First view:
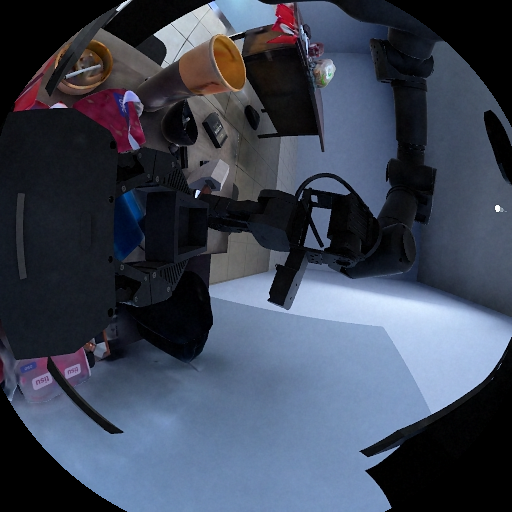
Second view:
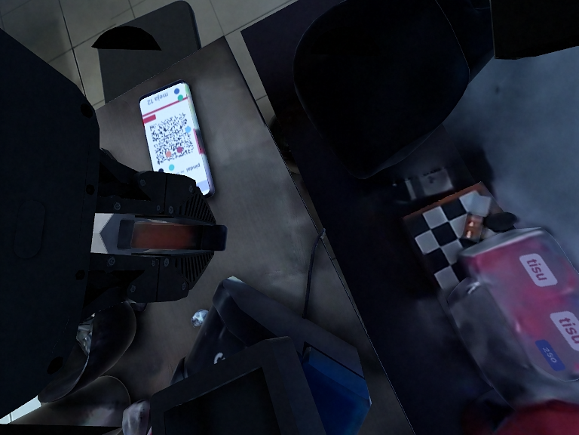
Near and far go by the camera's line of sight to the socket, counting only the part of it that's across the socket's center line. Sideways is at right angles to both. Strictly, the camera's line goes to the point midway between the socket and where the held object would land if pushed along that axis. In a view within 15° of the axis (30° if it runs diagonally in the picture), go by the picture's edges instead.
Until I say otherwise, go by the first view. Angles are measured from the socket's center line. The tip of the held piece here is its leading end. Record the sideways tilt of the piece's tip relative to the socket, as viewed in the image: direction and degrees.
Right, 4°

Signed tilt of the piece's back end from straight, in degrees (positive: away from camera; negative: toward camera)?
+5°

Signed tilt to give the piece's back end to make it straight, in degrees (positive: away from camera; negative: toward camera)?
-5°

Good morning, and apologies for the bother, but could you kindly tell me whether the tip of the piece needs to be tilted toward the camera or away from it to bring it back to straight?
Away

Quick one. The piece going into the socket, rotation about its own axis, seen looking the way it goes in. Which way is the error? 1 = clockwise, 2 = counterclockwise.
1

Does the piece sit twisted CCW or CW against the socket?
It sits twisted 7° CW.

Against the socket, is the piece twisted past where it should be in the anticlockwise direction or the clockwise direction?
clockwise
